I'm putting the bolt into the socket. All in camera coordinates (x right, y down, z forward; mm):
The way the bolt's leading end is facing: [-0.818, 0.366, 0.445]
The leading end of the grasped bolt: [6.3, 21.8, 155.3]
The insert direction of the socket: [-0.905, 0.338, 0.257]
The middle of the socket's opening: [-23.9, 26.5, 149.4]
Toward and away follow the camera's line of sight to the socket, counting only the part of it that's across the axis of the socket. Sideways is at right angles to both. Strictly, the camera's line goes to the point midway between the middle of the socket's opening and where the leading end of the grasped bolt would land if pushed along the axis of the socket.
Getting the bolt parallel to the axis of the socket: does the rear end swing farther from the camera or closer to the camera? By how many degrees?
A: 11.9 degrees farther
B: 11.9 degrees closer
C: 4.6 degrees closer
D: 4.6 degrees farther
A

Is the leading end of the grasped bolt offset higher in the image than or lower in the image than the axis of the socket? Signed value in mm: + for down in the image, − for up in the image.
+4.3

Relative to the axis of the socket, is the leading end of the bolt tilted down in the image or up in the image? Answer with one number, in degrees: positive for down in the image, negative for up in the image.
+1.6

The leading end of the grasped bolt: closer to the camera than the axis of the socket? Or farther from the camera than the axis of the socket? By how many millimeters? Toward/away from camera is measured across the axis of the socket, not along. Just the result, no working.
farther, 14.1 mm
